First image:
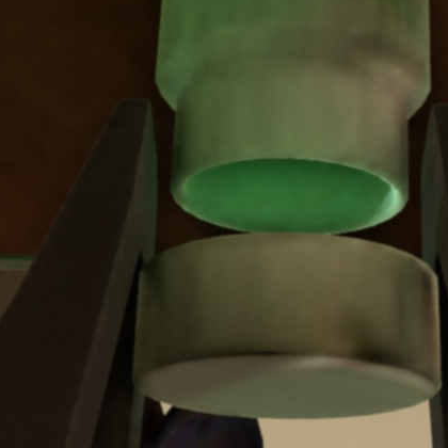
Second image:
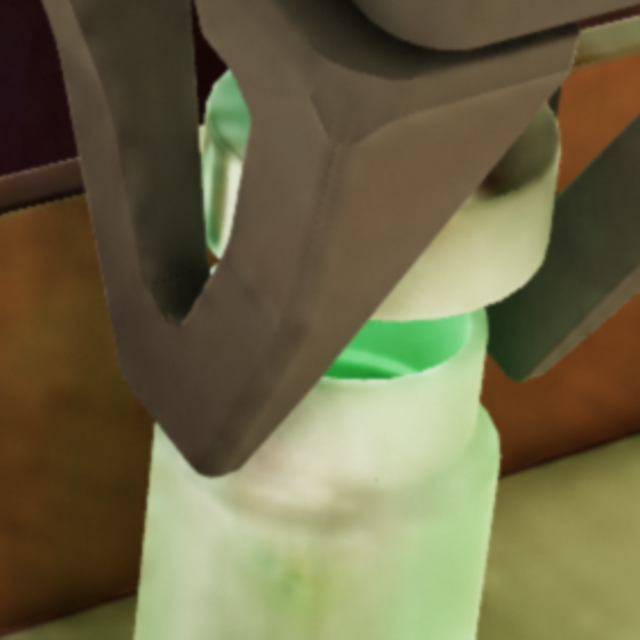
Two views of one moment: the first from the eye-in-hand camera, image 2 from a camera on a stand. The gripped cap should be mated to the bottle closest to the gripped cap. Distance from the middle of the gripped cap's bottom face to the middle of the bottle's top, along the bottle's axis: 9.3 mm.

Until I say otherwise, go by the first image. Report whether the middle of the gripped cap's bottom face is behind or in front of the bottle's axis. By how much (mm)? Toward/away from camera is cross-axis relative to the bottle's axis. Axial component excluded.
2.9 mm in front

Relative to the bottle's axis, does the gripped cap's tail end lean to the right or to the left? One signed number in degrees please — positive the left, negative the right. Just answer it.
-0.7
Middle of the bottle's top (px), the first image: (289, 199)
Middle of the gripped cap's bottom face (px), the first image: (288, 278)
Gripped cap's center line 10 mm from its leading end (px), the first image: (286, 380)
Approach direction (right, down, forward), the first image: [0.03, -0.89, 0.46]
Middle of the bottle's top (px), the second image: (343, 306)
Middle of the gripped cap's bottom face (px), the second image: (372, 229)
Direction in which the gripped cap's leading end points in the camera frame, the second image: [-0.13, 0.86, 0.49]
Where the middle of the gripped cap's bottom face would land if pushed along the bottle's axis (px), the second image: (361, 323)
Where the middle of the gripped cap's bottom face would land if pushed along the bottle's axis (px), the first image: (291, 189)

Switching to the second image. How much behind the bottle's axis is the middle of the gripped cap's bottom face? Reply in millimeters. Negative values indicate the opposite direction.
-2.4
